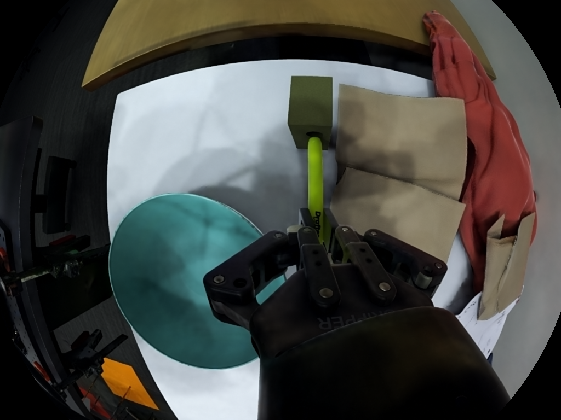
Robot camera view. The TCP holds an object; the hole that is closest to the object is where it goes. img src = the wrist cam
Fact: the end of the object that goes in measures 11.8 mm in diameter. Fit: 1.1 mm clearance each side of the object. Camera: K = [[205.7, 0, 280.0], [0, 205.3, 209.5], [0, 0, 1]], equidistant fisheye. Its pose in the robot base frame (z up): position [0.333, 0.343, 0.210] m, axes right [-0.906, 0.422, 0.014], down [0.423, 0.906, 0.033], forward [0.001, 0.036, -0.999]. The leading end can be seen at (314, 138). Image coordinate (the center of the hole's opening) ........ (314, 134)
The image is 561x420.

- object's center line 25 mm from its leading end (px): (315, 166)
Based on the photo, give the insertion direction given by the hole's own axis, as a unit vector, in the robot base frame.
[-0.49, -0.87, 0.00]
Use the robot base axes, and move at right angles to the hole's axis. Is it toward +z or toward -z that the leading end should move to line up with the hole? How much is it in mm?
Hard to tell from this view: somewhere between 0.0 mm and 10.0 mm +z. I'd look again from closer, or from another side.
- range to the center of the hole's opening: 17.3 cm
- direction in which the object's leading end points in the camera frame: [0.00, -1.00, 0.00]
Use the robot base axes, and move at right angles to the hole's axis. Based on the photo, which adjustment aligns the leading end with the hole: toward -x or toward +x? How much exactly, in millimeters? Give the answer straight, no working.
0.8 mm +x
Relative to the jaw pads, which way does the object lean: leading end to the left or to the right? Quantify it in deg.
0 deg
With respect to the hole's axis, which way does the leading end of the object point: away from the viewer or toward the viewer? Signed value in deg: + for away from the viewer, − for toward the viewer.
1
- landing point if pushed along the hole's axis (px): (314, 136)
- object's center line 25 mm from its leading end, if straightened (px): (313, 166)
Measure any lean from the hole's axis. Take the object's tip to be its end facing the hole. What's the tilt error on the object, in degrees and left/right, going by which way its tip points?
5° left
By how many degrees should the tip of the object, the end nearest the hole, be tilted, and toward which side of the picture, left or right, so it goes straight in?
5° to the right
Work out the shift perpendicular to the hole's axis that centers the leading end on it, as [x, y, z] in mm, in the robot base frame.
[0.8, -0.5, 4.7]
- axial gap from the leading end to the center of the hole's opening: 1.6 mm
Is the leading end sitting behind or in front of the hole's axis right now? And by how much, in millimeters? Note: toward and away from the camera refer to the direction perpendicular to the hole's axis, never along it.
Unclear from this view: probably between 3.0 mm in front and 8.0 mm behind. I'd look again from closer, or from another side.
